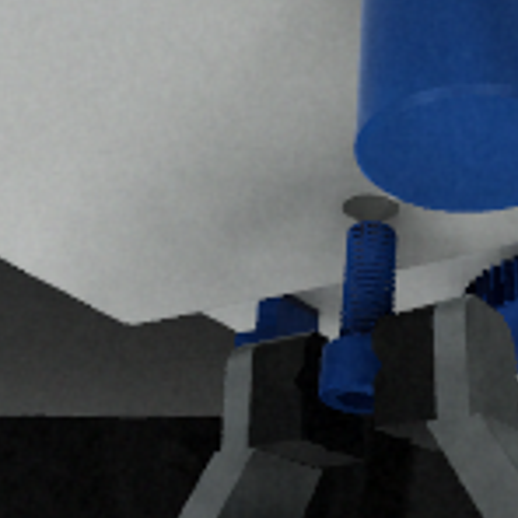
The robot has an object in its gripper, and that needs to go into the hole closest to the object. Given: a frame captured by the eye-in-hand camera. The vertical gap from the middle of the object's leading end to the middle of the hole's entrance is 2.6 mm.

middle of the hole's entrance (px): [370, 209]
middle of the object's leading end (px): [372, 233]
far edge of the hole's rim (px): [370, 222]
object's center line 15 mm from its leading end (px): [367, 318]
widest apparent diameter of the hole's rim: 57 px
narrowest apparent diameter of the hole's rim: 27 px
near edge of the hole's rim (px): [371, 195]
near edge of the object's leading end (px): [373, 220]
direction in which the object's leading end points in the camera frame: [0.07, -0.82, 0.57]
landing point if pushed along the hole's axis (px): [372, 219]
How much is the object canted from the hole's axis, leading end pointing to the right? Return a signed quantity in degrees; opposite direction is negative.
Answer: 1.5
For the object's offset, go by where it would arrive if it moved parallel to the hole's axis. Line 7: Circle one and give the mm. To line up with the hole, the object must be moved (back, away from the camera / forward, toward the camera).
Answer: Forward, toward the camera, 3.4 mm
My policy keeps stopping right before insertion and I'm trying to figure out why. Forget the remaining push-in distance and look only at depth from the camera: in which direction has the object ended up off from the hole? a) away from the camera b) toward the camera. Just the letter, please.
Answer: a
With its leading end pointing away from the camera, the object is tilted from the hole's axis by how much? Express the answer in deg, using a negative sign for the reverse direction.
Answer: 2.7
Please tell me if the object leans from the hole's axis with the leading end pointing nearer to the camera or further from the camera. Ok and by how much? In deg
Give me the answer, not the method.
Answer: 2.7° further
